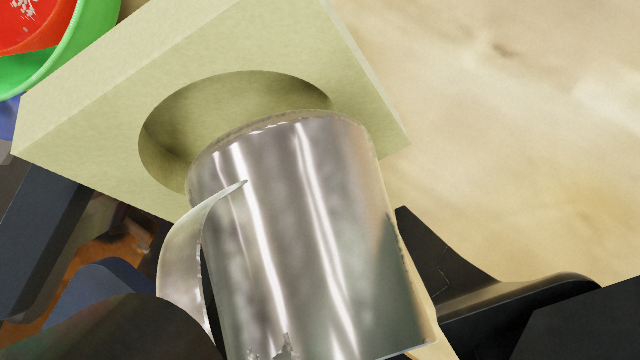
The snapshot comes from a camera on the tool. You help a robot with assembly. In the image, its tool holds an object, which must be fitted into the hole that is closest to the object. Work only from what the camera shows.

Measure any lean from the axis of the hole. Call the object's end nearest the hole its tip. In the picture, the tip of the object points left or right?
left
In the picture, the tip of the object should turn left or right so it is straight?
right
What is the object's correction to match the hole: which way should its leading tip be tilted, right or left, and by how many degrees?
Right, 3 degrees
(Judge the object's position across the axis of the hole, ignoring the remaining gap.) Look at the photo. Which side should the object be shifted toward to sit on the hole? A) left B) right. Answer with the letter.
A
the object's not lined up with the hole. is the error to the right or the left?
to the right
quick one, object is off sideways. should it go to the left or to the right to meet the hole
to the left
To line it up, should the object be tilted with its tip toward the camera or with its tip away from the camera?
Tilt it 9° with its tip away from the camera.
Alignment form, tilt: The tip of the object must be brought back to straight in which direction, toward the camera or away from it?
The tip must be brought back 9° away from the camera.
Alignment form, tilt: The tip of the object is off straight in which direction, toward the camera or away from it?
The tip is off straight by 9° toward the camera.
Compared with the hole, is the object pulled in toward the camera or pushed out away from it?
Pushed out
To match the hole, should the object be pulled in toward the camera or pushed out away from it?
Pulled in
